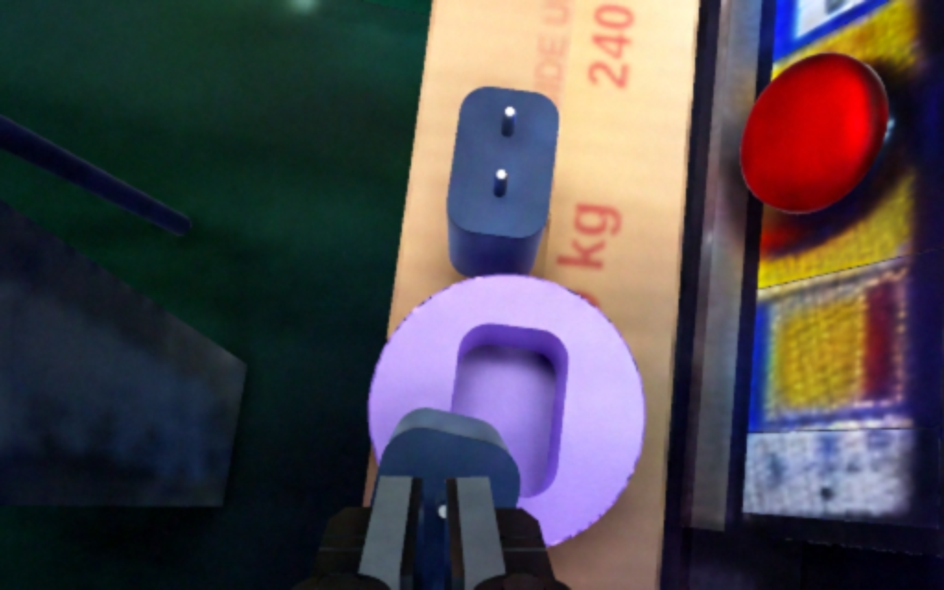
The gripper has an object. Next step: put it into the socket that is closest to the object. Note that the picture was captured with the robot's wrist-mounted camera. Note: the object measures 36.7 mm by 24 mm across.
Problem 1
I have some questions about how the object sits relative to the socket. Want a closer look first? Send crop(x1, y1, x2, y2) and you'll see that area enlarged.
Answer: crop(160, 140, 610, 590)
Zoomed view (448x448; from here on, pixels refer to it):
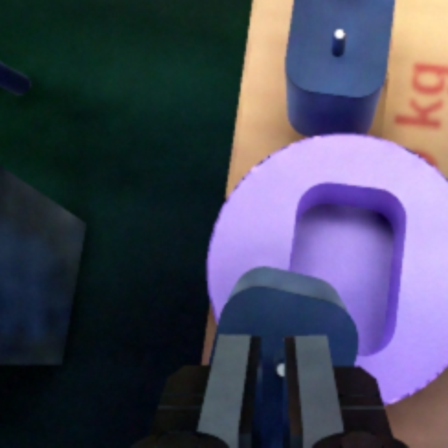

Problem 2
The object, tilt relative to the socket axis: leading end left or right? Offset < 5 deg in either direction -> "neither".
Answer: neither

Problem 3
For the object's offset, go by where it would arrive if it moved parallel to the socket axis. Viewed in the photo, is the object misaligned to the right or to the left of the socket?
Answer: Left

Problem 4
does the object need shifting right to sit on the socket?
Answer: yes

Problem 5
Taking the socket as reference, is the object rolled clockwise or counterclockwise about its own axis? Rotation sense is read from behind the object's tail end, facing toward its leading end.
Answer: Clockwise

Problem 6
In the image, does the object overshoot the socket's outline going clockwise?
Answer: Yes.

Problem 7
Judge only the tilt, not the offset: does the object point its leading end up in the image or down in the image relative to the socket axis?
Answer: Up

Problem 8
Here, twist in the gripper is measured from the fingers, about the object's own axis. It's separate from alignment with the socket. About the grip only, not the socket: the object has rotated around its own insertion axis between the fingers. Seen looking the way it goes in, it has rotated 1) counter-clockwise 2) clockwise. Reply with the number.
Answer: 2

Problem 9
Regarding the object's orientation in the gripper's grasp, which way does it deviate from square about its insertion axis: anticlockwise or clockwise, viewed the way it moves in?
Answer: Clockwise

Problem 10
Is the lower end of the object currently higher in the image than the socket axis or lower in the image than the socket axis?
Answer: Lower

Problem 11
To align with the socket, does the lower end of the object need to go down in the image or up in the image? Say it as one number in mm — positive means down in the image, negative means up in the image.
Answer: -19.4
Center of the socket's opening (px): (345, 267)
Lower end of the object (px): (274, 355)
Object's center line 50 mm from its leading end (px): (272, 404)
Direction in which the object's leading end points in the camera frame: [-0.03, 0.04, 1.00]
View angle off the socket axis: 6 deg
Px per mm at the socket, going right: 4.4
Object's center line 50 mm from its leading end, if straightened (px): (268, 352)
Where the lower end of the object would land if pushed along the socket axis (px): (275, 355)
